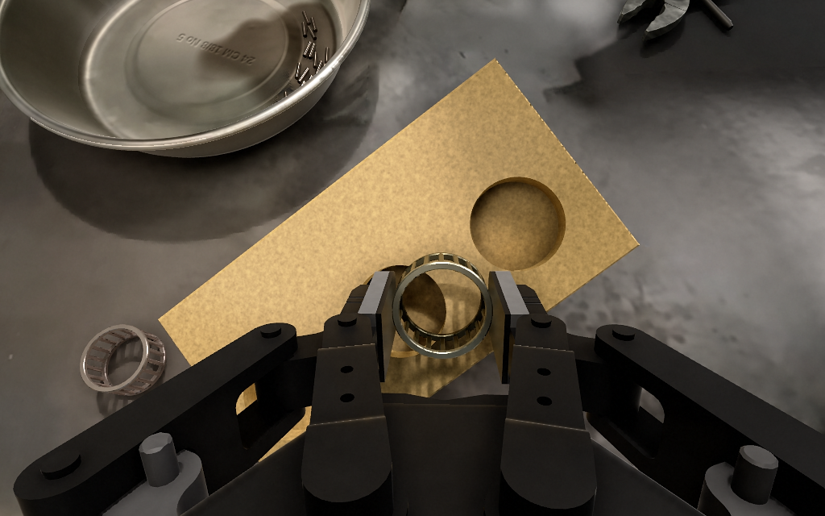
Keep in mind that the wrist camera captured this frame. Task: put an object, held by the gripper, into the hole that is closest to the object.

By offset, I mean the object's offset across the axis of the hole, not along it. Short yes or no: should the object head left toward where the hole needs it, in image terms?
Yes
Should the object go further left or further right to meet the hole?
left
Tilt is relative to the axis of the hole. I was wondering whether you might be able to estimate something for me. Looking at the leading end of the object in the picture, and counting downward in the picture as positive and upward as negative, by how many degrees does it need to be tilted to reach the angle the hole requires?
+11°
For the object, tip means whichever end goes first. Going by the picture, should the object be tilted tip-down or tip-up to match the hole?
tip-down
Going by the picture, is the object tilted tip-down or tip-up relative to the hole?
tip-up
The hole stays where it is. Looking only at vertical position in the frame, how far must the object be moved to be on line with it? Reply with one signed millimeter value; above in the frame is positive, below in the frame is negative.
-6.0 mm
